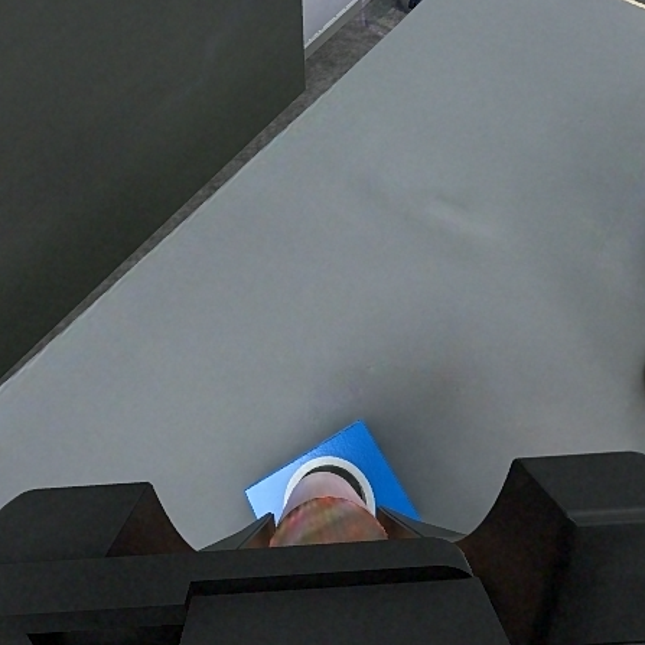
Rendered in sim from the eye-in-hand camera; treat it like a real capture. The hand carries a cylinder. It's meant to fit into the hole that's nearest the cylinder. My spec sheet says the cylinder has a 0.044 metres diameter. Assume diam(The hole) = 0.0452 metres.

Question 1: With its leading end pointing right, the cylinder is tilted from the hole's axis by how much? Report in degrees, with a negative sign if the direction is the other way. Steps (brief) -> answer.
Leading end at (323, 512)
50 mm back along its center line: (326, 534)
If it were straight, that would be at (325, 536)
The difference has a component of 1.1 px right
At about 2.2 px/mm, that's 1.1 / 2.2 = 0.5 mm
Its rear end leans asin(0.5 / 50) = 1° that way, so its leading end points left
Answer: -1
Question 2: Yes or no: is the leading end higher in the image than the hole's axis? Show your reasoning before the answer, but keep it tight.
Leading end at (323, 512), hole at (329, 505)
Gap along the axis ≈ 2.0 mm
Pushed straight in, it lands at (323, 511)
Its miss has a component of 5.8 px down in the image
Scale that way ≈ 1.88 px/mm
Offset = 5.8 / 1.88 = 3.1 mm
Answer: No
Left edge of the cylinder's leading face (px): (286, 512)
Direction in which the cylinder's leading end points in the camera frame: [0.02, 0.33, 0.94]
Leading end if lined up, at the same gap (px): (329, 506)
